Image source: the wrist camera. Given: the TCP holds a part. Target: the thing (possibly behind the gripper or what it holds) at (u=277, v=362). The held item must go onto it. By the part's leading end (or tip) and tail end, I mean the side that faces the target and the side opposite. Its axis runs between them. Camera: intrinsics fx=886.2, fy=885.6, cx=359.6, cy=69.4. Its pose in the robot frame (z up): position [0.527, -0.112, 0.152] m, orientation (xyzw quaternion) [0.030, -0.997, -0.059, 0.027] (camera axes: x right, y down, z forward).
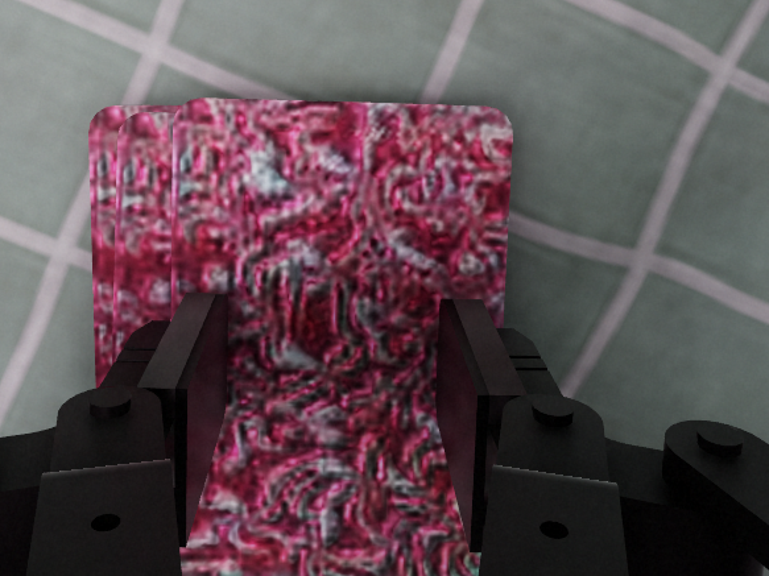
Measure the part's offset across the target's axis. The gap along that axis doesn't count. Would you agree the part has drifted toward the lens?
Yes
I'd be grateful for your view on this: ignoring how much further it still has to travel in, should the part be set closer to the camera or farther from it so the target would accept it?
farther
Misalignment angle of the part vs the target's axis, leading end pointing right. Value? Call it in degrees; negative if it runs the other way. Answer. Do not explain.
0
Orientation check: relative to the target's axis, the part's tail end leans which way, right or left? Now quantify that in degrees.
0°
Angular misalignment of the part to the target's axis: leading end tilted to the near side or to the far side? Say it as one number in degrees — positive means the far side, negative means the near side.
1
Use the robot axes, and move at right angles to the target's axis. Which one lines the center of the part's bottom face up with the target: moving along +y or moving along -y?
+y
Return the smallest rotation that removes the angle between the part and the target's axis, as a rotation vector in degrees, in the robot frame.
[-1, 0, 0]
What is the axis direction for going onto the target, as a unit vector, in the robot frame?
[0.00, 0.00, -1.00]
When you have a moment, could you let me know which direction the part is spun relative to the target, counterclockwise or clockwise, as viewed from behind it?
Counterclockwise
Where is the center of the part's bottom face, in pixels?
[275, 347]
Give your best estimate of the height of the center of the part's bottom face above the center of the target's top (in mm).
1.6 mm
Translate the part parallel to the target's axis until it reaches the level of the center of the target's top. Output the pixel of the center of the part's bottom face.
[276, 344]
